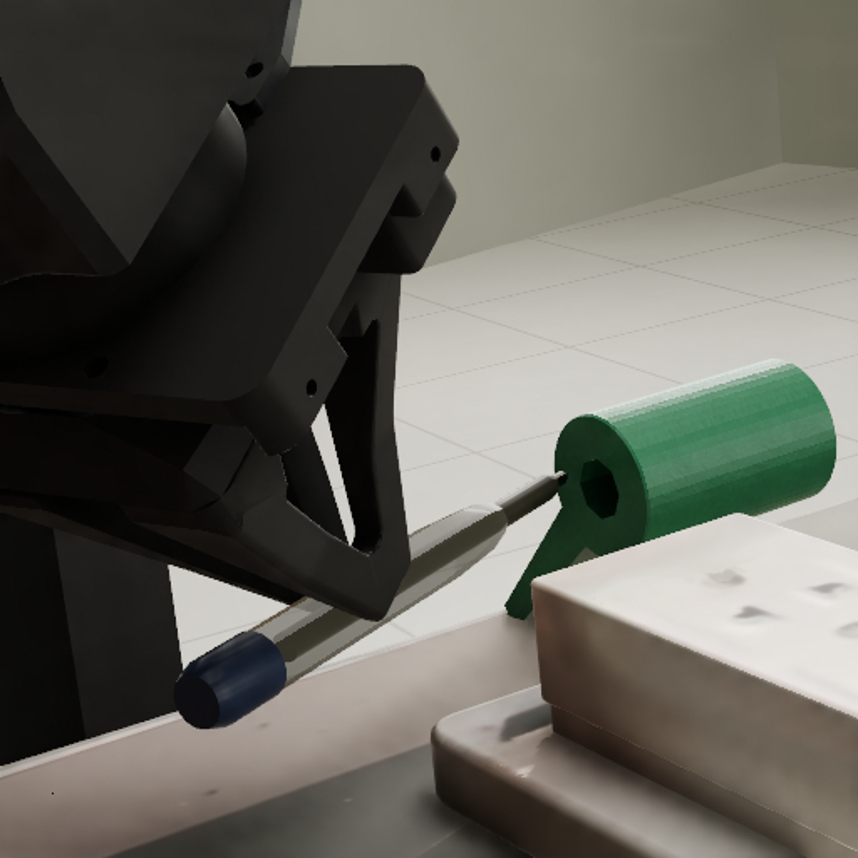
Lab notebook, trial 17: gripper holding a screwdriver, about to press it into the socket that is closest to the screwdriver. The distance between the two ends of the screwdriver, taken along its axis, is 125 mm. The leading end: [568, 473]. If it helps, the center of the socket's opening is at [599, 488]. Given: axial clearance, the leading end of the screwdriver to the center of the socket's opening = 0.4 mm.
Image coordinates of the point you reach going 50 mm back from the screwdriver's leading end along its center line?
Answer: [438, 552]

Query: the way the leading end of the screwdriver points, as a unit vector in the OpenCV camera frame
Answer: [0.55, -0.29, 0.78]

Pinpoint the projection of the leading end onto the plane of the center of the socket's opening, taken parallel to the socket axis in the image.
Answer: [569, 472]

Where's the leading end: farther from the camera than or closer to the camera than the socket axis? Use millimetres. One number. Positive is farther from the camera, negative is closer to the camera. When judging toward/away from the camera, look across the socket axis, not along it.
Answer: +8.5

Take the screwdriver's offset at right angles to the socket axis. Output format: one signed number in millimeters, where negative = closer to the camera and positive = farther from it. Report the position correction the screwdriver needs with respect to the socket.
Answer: -8.5

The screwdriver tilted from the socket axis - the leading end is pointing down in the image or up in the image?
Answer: Up

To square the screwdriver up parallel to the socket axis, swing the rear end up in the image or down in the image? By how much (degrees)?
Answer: Up, 8 degrees

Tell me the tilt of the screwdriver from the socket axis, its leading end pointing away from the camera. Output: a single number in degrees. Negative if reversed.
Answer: +21
